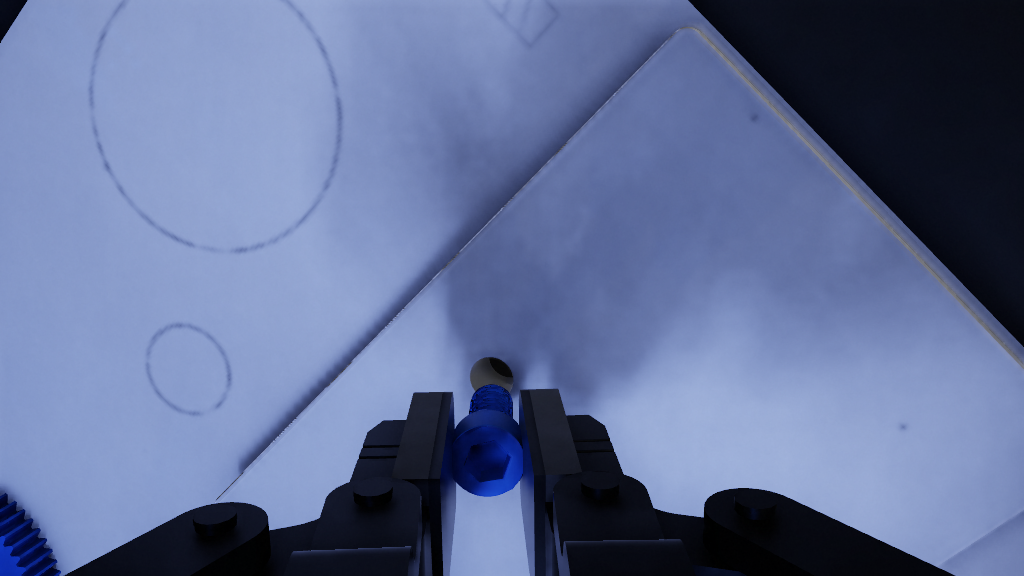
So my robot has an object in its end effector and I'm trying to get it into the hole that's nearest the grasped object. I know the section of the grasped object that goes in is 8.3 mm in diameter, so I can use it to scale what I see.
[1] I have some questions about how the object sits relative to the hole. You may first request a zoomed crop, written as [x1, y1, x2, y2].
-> [380, 310, 580, 510]
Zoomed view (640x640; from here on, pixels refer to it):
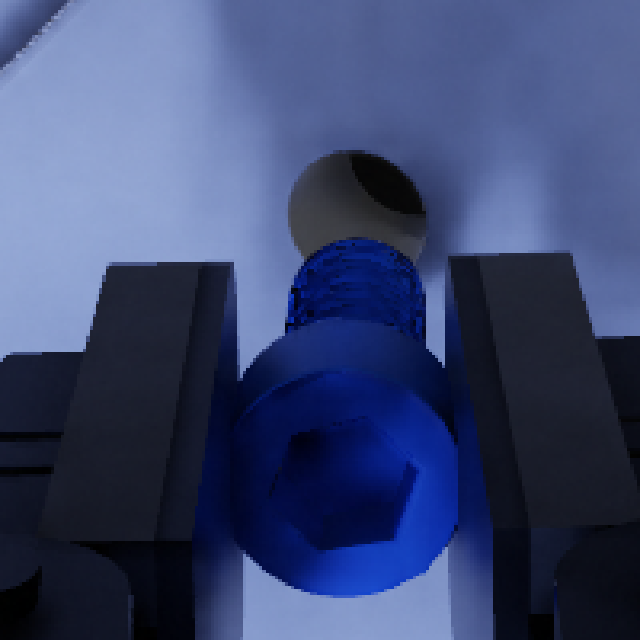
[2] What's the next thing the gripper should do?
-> Tilt the object's rear end 14 deg to the left, pivoting on its leading end. Shift the object 1.8 mm to the left and 2.9 mm toward the top of the picture. Then slide it straight in.
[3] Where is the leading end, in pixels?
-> (357, 299)
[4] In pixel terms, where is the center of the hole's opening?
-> (356, 220)
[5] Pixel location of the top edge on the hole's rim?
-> (355, 152)
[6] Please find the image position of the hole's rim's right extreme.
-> (425, 226)
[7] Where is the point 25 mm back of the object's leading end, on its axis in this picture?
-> (342, 463)
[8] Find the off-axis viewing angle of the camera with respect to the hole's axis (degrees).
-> 25 deg
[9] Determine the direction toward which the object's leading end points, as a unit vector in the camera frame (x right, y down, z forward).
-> [0.01, -0.22, 0.97]
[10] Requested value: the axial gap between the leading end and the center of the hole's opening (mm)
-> 6.1 mm
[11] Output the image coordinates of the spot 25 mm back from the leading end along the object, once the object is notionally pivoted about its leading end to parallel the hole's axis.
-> (229, 464)
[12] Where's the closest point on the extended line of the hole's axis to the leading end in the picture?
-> (329, 252)
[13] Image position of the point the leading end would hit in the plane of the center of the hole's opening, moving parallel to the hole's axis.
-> (383, 265)
